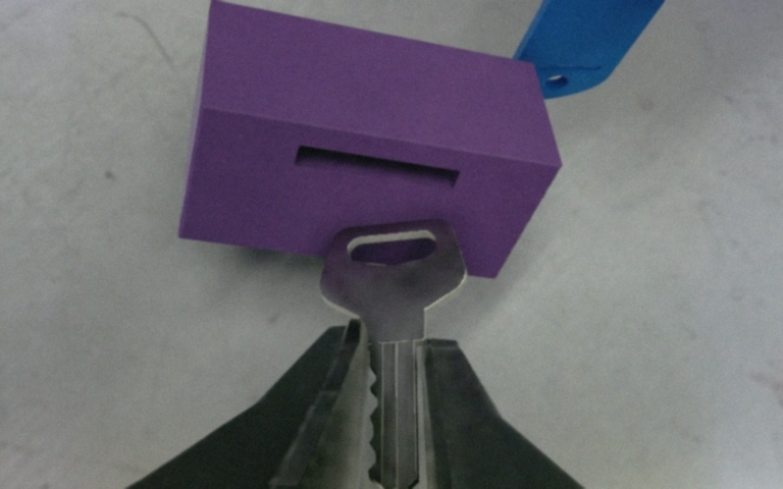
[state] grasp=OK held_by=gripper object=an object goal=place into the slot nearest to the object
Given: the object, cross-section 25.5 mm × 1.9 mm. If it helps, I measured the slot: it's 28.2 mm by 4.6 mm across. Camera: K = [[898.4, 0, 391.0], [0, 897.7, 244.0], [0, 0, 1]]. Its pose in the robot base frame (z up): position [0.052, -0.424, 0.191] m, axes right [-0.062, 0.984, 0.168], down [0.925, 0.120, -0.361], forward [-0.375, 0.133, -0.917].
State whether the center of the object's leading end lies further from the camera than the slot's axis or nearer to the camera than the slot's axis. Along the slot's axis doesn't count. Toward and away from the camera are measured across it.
Further

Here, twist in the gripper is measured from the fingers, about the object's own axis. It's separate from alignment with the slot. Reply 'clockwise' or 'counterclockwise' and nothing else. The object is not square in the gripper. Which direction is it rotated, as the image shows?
counterclockwise

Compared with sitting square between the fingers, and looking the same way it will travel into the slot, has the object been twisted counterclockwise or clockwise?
counterclockwise

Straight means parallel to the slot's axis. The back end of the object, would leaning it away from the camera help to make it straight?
No

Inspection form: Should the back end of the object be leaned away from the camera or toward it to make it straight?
The back end should be leaned 2° toward the camera.

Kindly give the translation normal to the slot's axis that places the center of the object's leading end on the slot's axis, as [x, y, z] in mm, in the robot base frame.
[-4.0, -4.8, 12.3]

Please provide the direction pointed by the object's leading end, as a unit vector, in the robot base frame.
[-0.96, -0.01, -0.29]

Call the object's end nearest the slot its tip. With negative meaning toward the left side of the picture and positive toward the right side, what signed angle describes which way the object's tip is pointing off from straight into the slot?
+4°

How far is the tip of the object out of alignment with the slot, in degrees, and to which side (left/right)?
4 degrees, right

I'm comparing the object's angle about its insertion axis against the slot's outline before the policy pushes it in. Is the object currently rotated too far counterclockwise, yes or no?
Yes.

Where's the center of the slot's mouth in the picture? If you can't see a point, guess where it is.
(378, 168)

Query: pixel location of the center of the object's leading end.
(392, 225)

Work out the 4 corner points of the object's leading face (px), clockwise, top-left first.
(335, 227), (449, 216), (450, 223), (338, 234)

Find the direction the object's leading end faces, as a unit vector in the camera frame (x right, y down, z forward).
[0.00, -0.78, 0.62]

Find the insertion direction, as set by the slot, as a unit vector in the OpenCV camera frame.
[-0.07, -0.75, 0.65]

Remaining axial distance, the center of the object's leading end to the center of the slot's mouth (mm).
1.0 mm

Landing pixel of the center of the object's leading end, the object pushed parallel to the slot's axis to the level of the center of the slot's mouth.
(392, 221)

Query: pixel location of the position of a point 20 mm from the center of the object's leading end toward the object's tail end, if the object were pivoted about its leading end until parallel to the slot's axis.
(401, 315)

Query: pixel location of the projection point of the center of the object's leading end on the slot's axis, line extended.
(378, 172)

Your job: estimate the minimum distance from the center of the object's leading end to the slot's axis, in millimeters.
13.8 mm

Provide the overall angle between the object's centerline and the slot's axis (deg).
5°
